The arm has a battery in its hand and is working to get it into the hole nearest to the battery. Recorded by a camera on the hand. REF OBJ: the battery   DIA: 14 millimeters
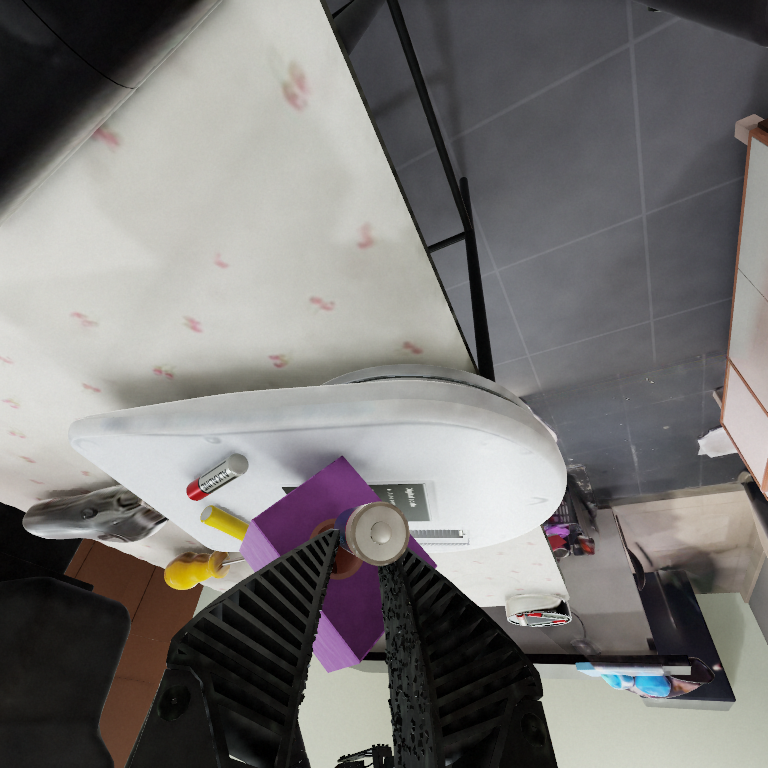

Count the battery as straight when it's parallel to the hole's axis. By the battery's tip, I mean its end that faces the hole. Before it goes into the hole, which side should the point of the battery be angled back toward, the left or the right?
It should be angled back toward the left.

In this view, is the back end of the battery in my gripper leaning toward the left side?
Yes

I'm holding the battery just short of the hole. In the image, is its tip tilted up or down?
Up

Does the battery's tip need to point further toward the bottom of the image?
Yes
